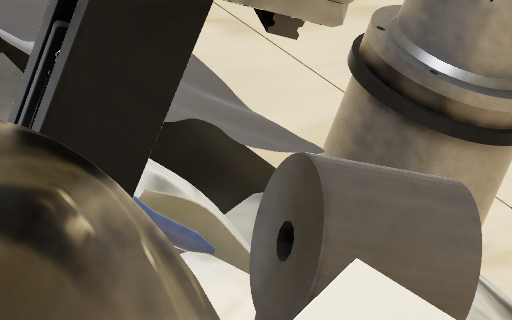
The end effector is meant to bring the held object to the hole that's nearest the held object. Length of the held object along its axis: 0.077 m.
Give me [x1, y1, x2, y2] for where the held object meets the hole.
[80, 70, 330, 320]
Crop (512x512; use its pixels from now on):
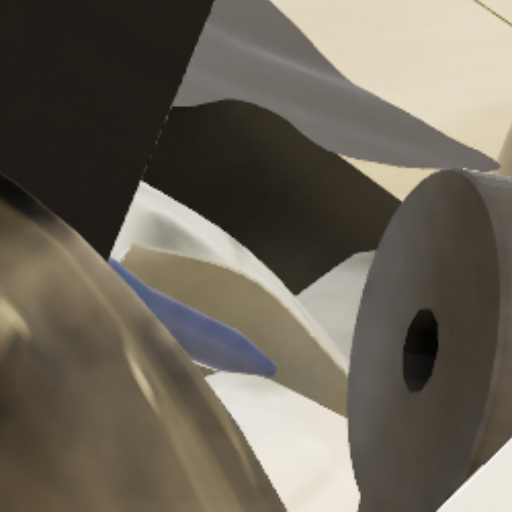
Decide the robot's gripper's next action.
Swing the held object's tail end 13.1° toward the bottom of the picture and 7.2° further from the camera, pivoting on its leading end. Shift the held object 5.6 mm toward the top of the picture and 3.5 mm further from the camera. Then slide it straight in.
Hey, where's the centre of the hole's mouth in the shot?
(420, 350)
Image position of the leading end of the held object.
(272, 370)
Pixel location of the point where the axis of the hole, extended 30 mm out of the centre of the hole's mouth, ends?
(210, 316)
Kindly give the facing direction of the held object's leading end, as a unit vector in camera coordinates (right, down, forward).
[0.80, 0.38, 0.46]
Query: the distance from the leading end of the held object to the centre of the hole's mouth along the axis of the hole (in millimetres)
21.6
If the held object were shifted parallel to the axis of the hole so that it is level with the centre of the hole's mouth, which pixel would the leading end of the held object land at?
(423, 394)
